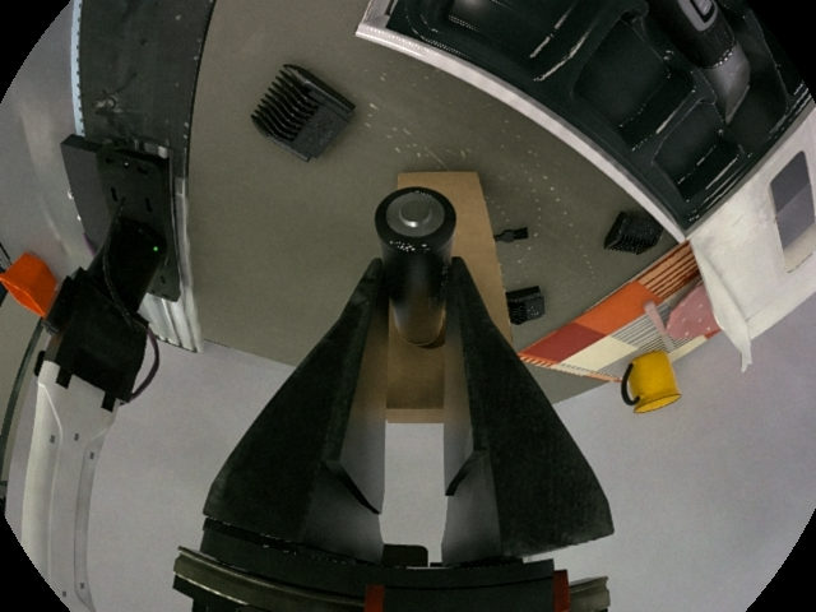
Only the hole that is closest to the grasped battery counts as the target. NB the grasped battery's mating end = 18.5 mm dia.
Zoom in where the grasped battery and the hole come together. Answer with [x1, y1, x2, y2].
[300, 170, 520, 390]
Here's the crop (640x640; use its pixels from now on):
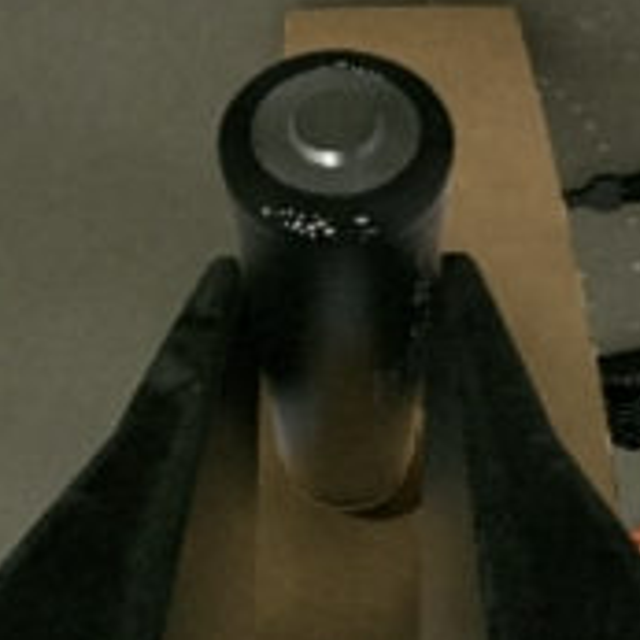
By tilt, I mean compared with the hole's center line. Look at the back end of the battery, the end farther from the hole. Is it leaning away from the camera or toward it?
Toward it
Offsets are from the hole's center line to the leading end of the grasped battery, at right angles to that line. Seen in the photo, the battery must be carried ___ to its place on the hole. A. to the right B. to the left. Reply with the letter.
A
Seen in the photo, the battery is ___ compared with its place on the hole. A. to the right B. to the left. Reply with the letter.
B
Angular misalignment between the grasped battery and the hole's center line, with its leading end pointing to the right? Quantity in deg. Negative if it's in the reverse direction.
-1.3
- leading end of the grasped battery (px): (346, 448)
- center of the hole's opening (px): (377, 456)
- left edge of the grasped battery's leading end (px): (280, 451)
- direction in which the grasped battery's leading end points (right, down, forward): [0.04, 0.40, 0.91]
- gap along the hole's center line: 2.3 mm
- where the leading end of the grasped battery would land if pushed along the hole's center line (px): (347, 456)
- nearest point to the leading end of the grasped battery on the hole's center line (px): (377, 448)
